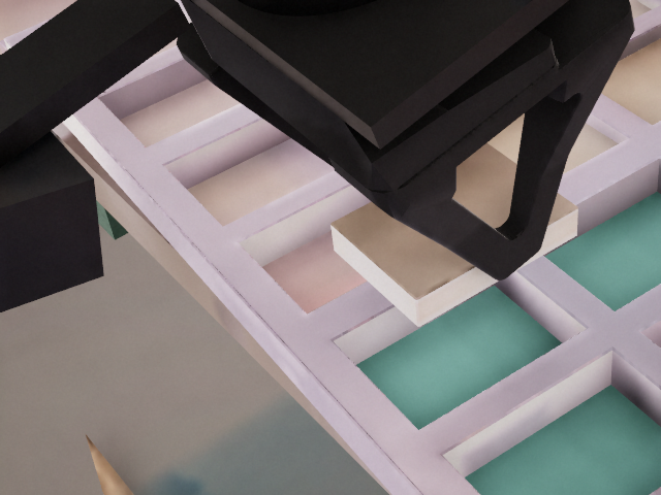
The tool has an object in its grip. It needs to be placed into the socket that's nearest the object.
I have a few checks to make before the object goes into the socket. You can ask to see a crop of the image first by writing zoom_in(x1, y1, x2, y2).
zoom_in(250, 100, 640, 490)
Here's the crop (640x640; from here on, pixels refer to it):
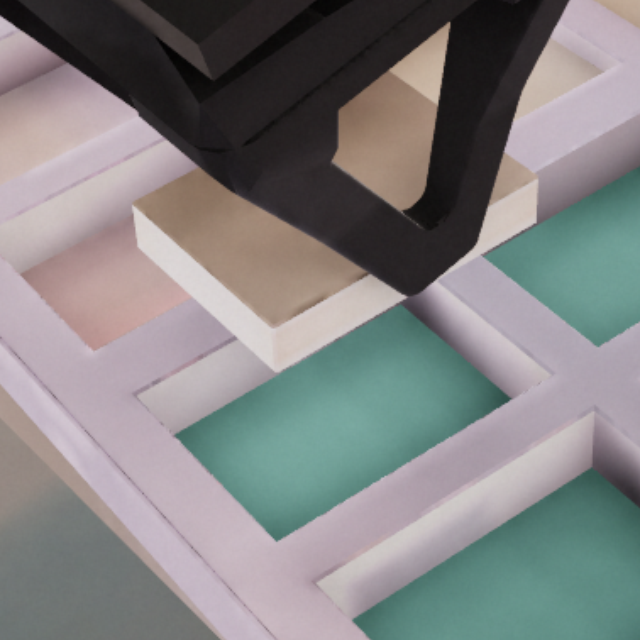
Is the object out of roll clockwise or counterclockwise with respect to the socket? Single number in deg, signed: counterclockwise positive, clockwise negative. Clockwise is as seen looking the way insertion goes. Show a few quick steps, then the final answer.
Across its leading end, its midline runs from (203, 308) to (460, 166)
Matched to the socket, that would run from (201, 307) to (462, 167)
So it's rolled about 1° counterclockwise
Answer: 1
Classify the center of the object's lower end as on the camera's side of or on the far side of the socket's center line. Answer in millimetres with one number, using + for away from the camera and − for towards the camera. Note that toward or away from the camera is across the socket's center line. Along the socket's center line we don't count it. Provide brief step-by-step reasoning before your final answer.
Leading end at (335, 235), socket at (341, 384)
Gap along the axis ≈ 26.3 mm
Pushed straight in, it lands at (344, 349)
Its miss has a component of 35.3 px away from the camera
Scale that way ≈ 4.31 px/mm
Offset = 35.3 / 4.31 = 8.2 mm
Answer: 8.2
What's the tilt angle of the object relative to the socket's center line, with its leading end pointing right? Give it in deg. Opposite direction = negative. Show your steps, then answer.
Leading end at (335, 235)
10 mm back along its center line: (333, 188)
If it were straight, that would be at (332, 188)
The difference has a component of 1.2 px right
At about 6.38 px/mm, that's 1.2 / 6.38 = 0.2 mm
Its upper end leans asin(0.2 / 10) = 1° that way, so its leading end points left
Answer: -1
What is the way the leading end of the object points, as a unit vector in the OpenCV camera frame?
[0.10, 0.74, 0.66]
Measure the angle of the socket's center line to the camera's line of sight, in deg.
43
